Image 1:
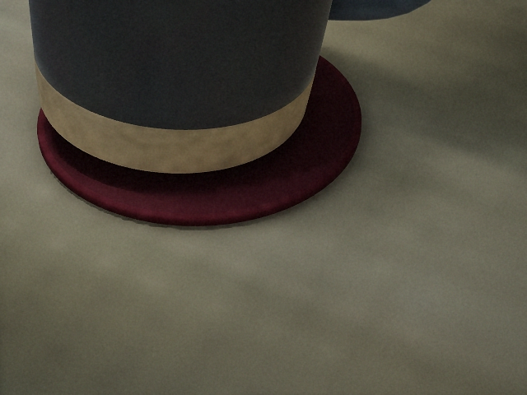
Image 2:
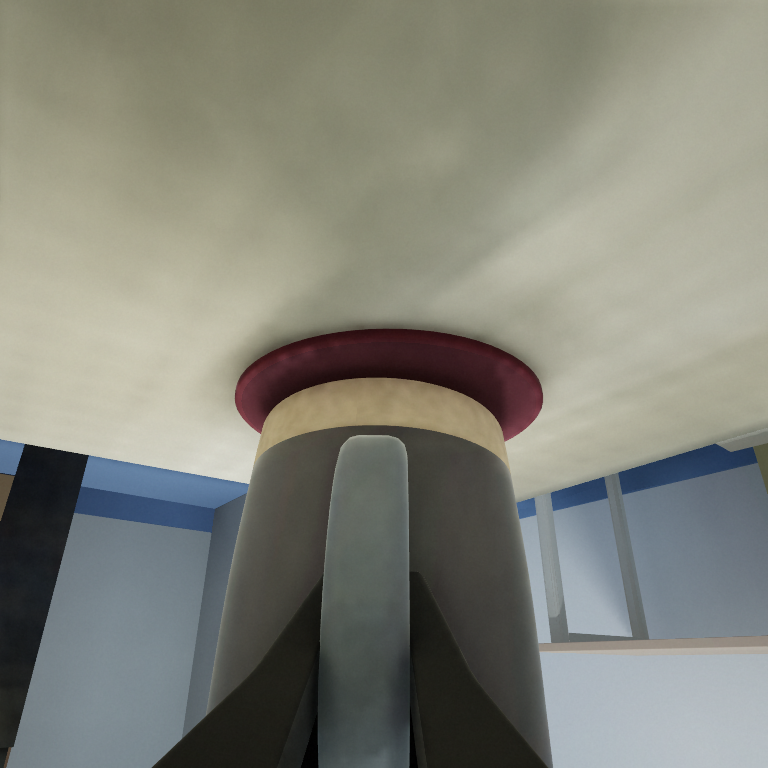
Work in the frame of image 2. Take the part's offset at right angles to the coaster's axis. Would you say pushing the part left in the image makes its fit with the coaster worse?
Yes

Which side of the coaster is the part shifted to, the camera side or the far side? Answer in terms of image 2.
The far side, 7.2 mm.

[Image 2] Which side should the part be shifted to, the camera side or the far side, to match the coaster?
The camera side, 7.2 mm.

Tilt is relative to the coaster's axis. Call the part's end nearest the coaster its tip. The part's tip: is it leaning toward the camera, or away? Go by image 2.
away

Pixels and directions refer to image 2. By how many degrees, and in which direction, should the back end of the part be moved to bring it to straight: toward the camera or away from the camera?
5°, away from the camera

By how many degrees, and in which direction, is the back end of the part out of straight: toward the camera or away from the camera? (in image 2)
5°, toward the camera
